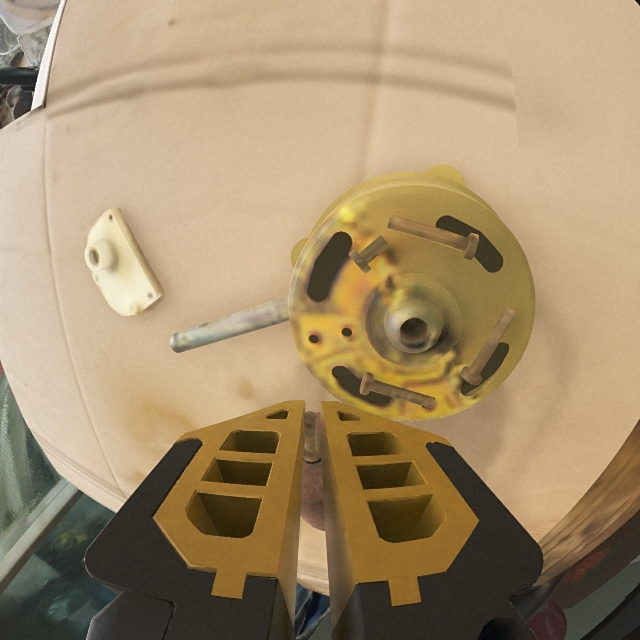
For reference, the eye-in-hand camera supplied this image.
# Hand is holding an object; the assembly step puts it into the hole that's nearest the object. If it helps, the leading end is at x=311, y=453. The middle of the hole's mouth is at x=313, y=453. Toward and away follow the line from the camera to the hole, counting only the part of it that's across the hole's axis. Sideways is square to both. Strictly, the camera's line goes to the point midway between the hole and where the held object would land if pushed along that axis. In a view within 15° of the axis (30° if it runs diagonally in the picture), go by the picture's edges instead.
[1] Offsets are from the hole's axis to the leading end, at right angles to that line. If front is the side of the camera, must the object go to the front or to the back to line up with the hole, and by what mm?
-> To the back, 3 mm.

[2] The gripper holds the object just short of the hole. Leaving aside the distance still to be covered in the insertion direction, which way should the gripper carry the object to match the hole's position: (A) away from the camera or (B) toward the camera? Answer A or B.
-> A

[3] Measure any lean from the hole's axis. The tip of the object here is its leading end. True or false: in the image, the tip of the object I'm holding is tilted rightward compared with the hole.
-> False

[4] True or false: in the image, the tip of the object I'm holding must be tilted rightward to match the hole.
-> True

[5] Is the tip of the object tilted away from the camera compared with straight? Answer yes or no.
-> yes
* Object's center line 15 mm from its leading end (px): x=310, y=431
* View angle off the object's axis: 26°
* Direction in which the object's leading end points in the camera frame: [0.00, 0.75, 0.66]
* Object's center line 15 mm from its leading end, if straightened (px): x=298, y=429
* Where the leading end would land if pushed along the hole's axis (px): x=315, y=460
